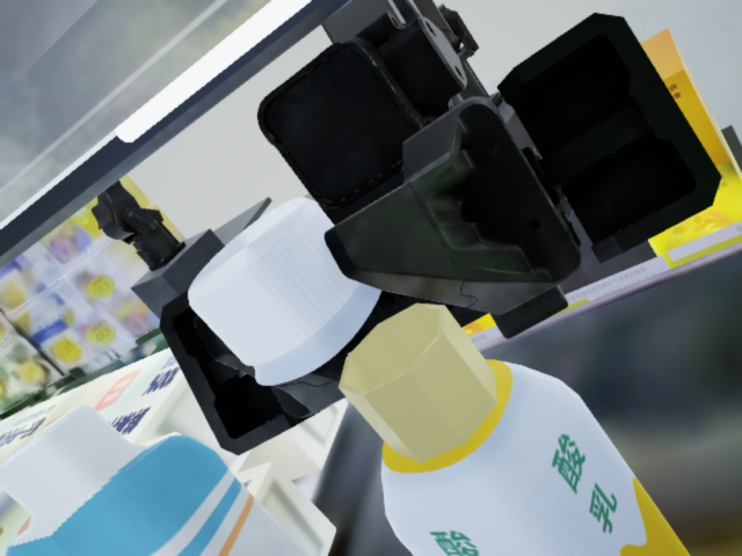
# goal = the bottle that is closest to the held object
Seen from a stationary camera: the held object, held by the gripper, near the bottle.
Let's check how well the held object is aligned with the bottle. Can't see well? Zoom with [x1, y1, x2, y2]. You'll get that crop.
[220, 220, 500, 500]
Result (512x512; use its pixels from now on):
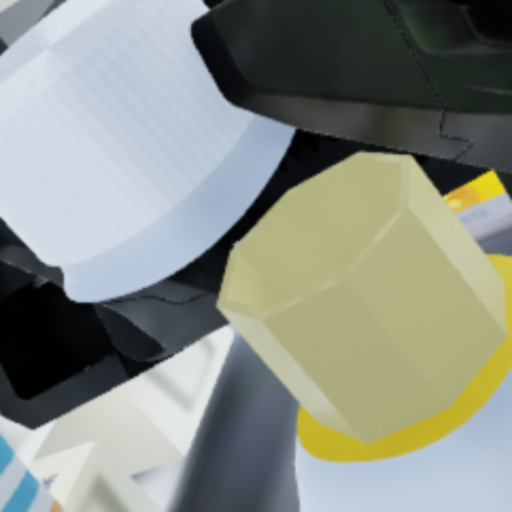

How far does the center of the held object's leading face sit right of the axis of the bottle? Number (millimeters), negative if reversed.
-10.5

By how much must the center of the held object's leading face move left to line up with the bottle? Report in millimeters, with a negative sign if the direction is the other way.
-10.5

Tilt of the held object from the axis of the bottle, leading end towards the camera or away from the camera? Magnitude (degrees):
0 deg

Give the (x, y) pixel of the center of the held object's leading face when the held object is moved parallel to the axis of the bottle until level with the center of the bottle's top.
(232, 260)

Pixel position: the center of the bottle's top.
(313, 231)

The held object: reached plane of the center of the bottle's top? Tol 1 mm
no

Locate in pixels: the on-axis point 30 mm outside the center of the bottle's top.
(170, 54)

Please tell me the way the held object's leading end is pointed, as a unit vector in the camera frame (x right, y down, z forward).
[0.59, 0.73, 0.34]

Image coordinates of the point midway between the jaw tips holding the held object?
(102, 141)

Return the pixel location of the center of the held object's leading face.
(179, 198)

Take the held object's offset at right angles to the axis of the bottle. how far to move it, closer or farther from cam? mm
closer, 9.3 mm

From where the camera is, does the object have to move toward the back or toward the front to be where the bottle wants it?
front

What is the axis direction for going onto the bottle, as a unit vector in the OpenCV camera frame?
[0.58, 0.74, 0.33]
